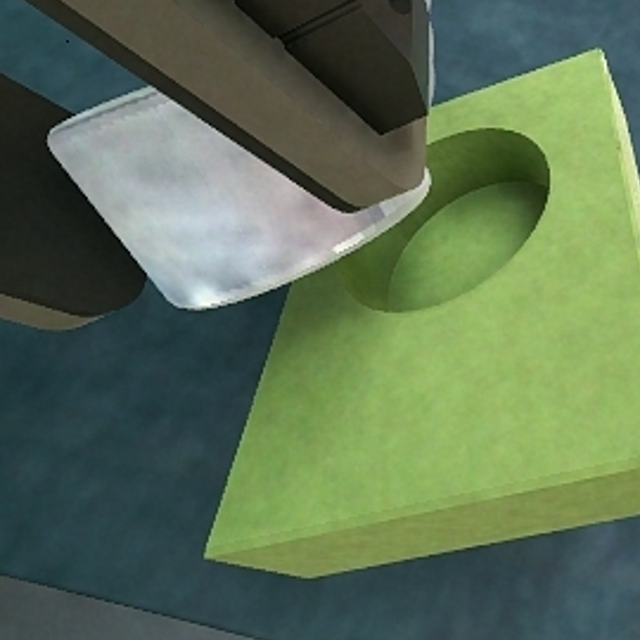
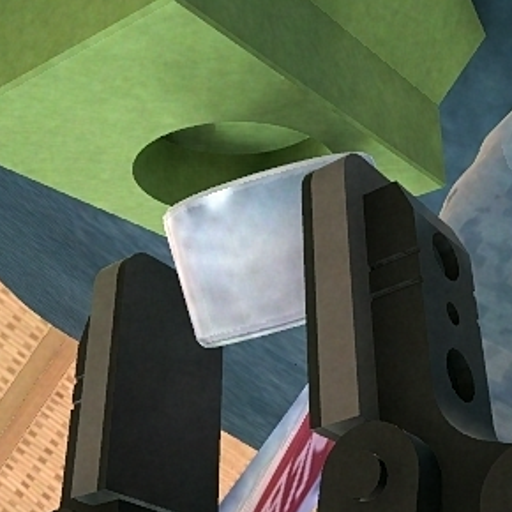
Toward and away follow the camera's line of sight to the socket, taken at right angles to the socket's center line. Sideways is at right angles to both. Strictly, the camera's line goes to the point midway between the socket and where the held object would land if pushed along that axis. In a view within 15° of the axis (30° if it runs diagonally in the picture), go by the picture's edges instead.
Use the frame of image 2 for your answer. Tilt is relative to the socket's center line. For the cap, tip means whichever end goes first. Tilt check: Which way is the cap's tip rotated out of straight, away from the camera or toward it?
The tip is rotated 20° toward the camera.
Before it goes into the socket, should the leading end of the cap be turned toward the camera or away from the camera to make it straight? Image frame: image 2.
away
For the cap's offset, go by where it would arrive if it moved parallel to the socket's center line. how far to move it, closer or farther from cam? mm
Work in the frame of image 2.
farther, 13.9 mm
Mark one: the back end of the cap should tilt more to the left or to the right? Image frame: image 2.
left
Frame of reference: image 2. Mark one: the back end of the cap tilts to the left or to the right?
right
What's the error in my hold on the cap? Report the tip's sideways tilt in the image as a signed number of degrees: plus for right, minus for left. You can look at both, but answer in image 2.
-15°
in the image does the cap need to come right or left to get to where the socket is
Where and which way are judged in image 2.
left
